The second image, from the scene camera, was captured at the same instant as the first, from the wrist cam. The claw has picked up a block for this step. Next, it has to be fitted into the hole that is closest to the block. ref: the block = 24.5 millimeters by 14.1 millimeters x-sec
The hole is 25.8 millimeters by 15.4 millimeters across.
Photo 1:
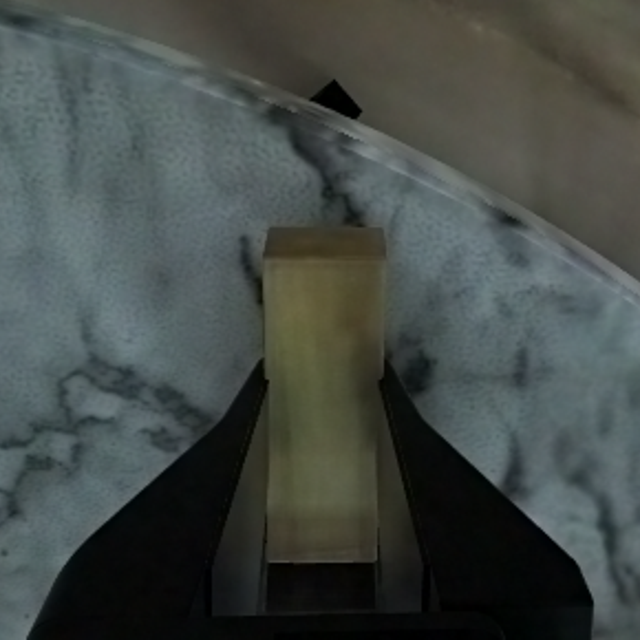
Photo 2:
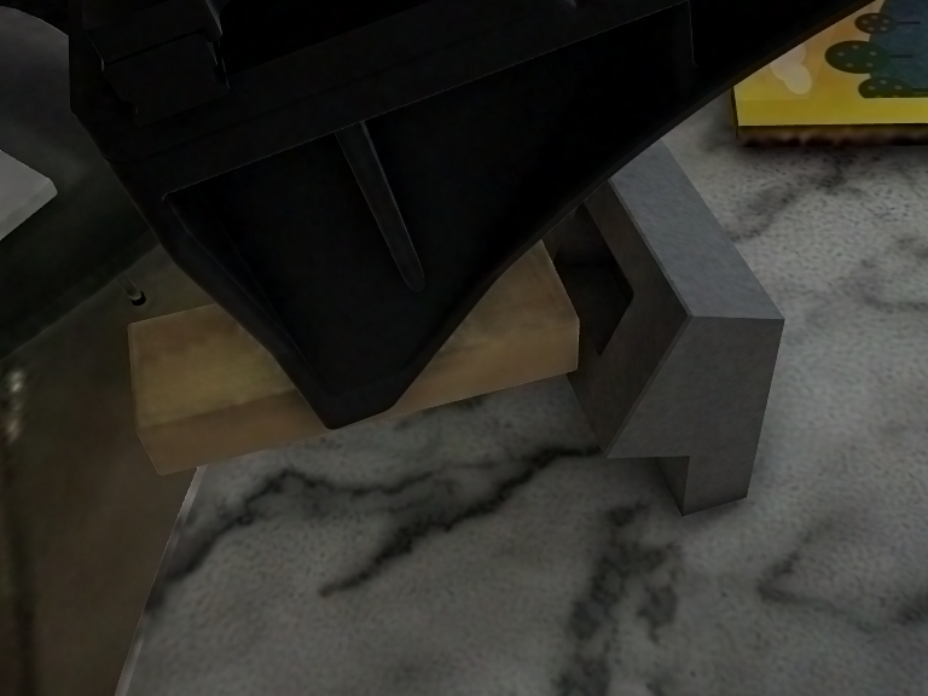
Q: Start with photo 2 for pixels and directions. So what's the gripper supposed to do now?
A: Swing the block's tail end 16° toward the top of the picture and 15° toward the viewer, pivoting on its leading end. Move the block 0.0041 m toward the top of the picture and 0.0042 m toward the viewer. Then push it straight in.
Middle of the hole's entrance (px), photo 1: (320, 574)
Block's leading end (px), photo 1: (323, 539)
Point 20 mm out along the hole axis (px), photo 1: (319, 533)
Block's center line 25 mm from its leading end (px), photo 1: (323, 448)
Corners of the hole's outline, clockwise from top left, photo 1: (265, 541), (375, 538), (378, 608), (261, 612)
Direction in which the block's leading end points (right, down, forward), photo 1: [-0.03, 0.95, 0.30]
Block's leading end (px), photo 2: (557, 297)
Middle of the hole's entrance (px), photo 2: (590, 277)
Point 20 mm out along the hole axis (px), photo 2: (490, 271)
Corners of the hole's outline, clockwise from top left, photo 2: (581, 198), (635, 294), (599, 357), (552, 262)
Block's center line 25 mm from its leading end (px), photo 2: (425, 330)
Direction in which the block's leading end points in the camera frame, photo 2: [0.96, -0.24, 0.13]
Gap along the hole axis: 0.0042 m
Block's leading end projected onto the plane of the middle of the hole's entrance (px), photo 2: (577, 298)
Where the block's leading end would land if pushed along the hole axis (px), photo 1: (323, 547)
